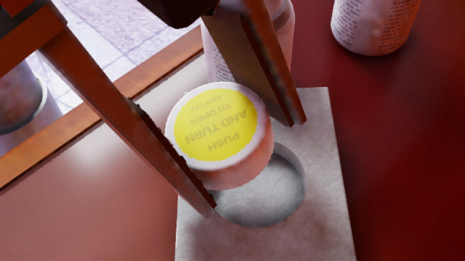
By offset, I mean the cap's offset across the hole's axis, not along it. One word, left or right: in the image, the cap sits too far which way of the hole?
left
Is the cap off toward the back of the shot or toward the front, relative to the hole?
Toward the back
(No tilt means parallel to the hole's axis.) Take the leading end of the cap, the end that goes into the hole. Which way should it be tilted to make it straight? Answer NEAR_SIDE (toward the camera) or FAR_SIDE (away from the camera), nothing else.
NEAR_SIDE
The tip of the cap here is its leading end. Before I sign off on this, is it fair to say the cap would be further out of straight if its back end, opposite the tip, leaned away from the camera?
No
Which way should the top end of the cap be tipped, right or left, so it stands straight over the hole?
It should be tipped right.
